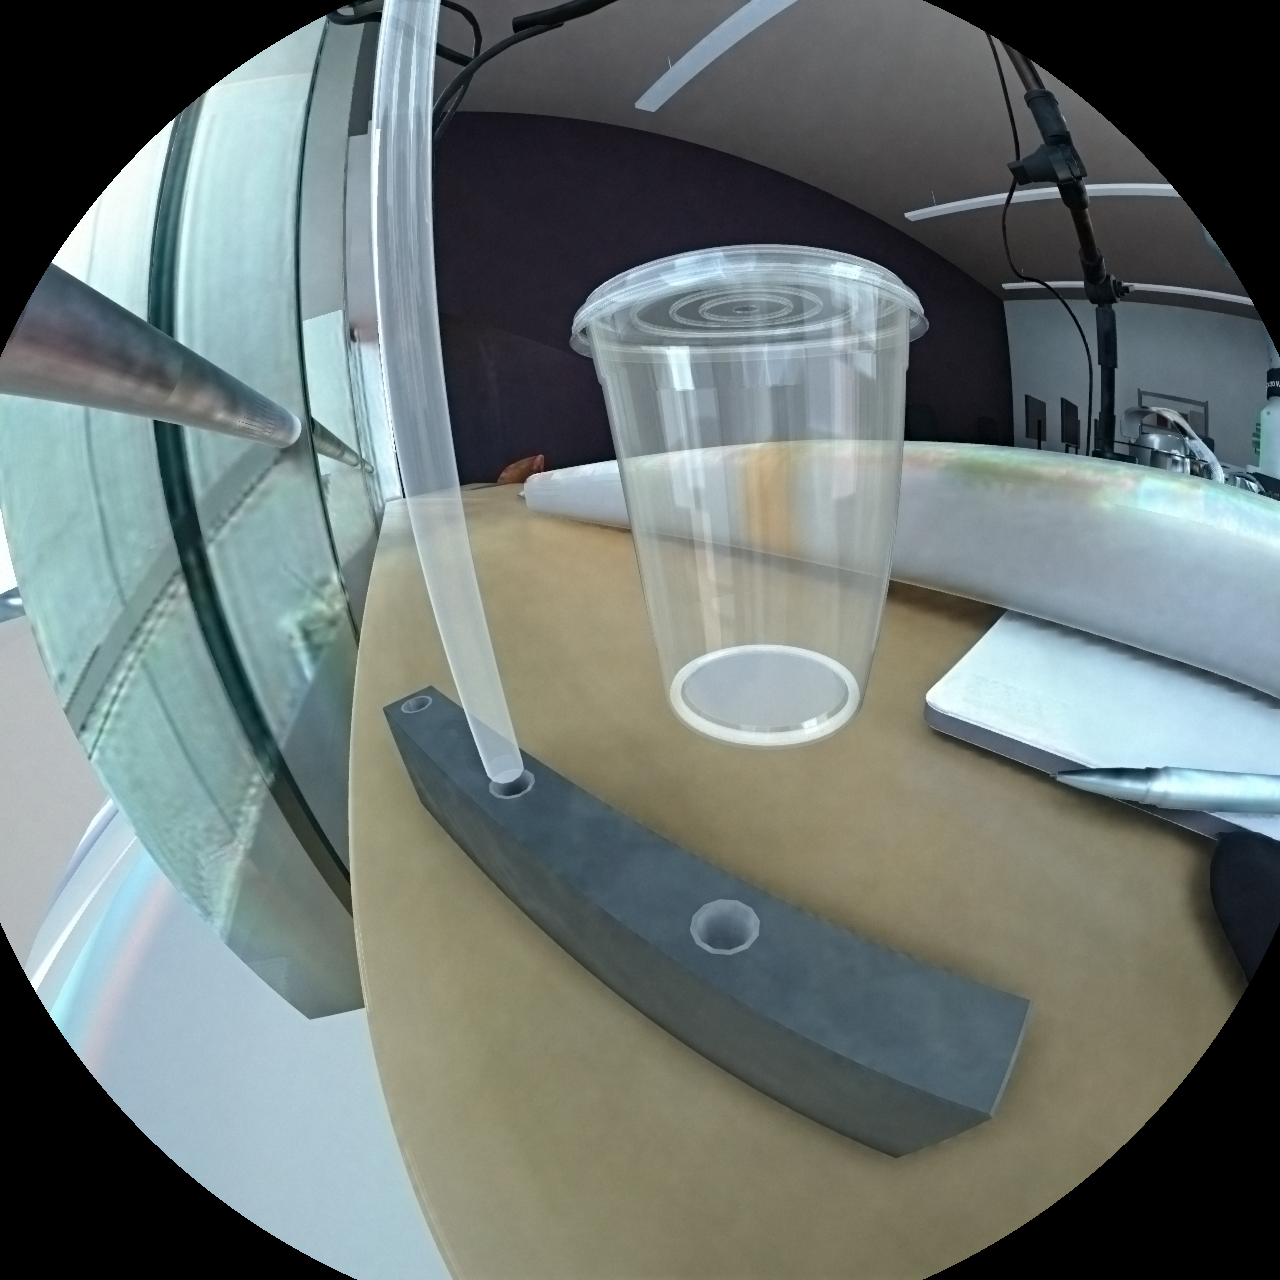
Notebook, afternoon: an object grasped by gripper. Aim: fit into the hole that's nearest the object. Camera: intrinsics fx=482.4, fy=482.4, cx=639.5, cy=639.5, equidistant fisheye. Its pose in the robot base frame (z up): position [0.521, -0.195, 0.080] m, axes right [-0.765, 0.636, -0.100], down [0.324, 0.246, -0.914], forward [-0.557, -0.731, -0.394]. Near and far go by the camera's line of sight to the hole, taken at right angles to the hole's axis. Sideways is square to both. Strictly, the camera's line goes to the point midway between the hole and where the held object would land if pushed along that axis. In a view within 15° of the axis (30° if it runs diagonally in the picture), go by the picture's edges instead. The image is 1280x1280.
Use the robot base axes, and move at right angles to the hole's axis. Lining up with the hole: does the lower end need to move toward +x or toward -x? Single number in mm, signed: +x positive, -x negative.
-1.3
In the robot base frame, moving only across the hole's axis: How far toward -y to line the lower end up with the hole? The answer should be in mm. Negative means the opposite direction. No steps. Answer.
3.3
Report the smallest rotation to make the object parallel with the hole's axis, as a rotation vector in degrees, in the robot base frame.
[12, -4, 0]
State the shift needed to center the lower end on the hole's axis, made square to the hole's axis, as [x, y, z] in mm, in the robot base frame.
[-1.3, -3.3, 0.0]
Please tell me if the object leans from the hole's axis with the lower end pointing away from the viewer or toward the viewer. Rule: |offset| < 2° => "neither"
Away
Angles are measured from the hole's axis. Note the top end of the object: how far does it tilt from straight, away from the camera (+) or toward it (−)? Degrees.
-13°
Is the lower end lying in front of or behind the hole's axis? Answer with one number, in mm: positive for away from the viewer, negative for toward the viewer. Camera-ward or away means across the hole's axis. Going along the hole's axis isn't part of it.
-3.5
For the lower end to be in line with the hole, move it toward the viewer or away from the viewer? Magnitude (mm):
Away, 3.5 mm
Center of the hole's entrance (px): (511, 783)
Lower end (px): (505, 768)
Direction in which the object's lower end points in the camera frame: [0.02, 0.82, 0.58]
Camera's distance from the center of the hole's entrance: 8.3 cm
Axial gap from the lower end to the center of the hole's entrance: 5.8 mm
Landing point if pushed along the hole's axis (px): (514, 796)
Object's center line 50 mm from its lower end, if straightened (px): (428, 429)
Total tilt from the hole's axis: 13°
